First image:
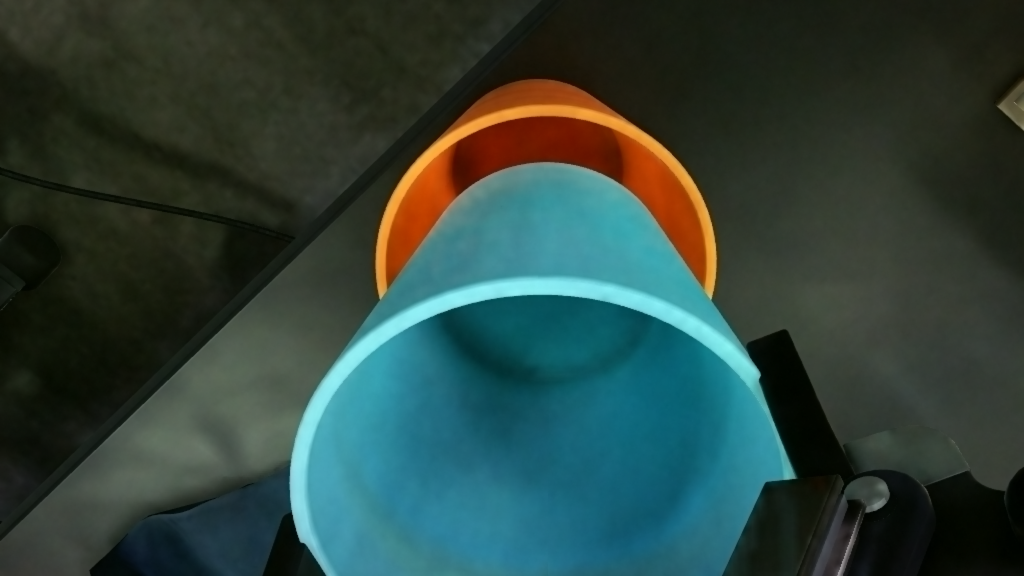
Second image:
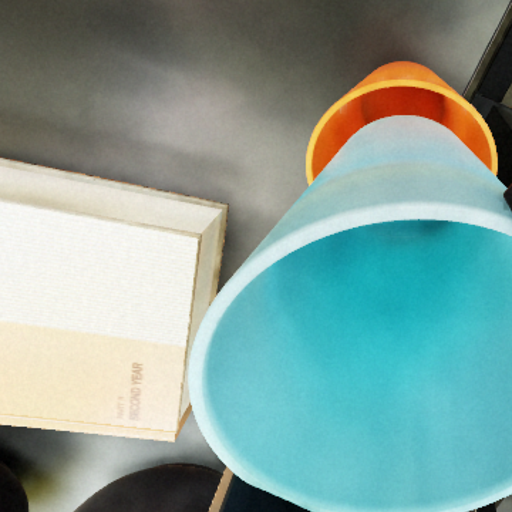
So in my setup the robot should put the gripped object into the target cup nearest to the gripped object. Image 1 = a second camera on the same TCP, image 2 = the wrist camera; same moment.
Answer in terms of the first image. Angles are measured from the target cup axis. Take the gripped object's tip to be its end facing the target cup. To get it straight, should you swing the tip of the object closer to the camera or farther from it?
farther

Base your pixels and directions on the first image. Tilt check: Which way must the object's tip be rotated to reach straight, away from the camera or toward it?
The tip must be rotated 2.4° away from the camera.

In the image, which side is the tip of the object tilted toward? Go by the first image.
Right

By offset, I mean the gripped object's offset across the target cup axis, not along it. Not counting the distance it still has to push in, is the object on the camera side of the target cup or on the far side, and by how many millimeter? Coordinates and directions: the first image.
On the camera side, 1 mm.

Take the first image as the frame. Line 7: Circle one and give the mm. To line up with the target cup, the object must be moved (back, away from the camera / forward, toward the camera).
Back, away from the camera, 1 mm

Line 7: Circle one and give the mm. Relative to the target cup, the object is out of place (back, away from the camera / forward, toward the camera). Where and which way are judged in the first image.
Forward, toward the camera, 1 mm
